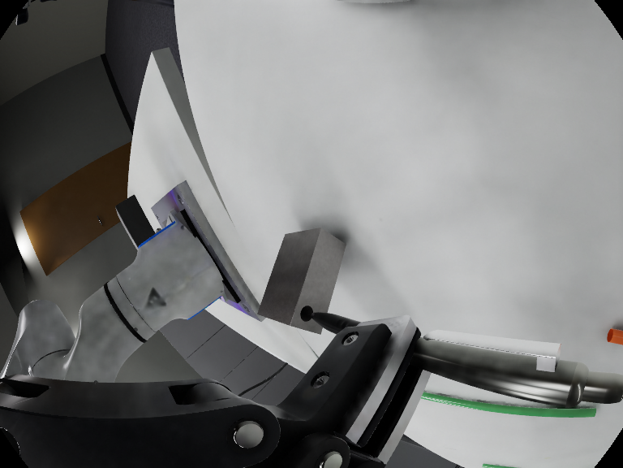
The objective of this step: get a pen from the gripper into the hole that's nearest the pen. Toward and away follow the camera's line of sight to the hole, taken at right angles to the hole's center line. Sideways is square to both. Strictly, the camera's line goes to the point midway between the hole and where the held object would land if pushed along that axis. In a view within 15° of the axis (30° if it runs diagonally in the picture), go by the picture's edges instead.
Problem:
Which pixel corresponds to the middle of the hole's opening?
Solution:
(306, 313)
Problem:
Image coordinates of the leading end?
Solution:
(313, 315)
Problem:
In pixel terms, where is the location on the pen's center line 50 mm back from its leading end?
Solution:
(363, 334)
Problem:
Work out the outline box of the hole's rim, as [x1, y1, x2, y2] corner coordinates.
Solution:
[300, 305, 313, 321]
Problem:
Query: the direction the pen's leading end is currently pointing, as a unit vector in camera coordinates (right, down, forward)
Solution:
[-0.37, 0.15, 0.92]
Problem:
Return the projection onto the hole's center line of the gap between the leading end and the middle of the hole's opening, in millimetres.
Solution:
8.5 mm
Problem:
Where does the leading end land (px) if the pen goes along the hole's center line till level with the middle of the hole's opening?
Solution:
(304, 313)
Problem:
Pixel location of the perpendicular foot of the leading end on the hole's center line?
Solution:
(316, 315)
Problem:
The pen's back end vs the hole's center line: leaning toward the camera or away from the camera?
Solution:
toward
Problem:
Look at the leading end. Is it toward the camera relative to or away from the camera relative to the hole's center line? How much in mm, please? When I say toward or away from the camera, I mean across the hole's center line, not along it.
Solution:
toward, 1.9 mm
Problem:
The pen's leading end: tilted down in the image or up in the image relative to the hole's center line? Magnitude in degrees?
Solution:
up, 4 deg
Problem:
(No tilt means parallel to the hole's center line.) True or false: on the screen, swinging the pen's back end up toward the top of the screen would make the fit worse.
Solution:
False
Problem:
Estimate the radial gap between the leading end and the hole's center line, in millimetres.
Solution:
1.9 mm
